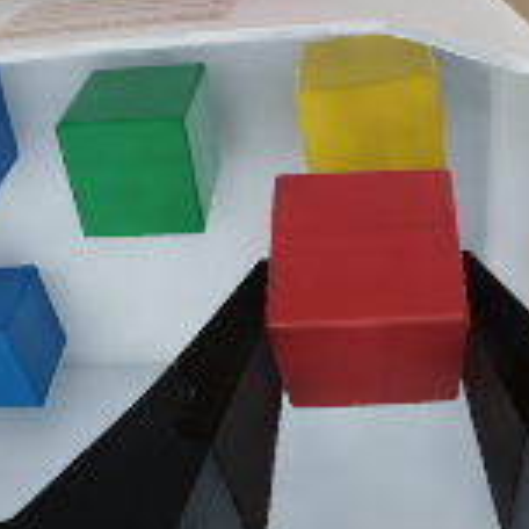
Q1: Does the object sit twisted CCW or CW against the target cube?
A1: It sits twisted 5.3° CW.
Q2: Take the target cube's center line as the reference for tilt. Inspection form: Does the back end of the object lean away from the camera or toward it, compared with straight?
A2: The back end leans 17.5° away from the camera.
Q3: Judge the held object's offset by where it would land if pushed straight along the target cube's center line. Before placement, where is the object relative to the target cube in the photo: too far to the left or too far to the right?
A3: It's too far to the left.
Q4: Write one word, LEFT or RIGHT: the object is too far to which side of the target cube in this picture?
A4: LEFT
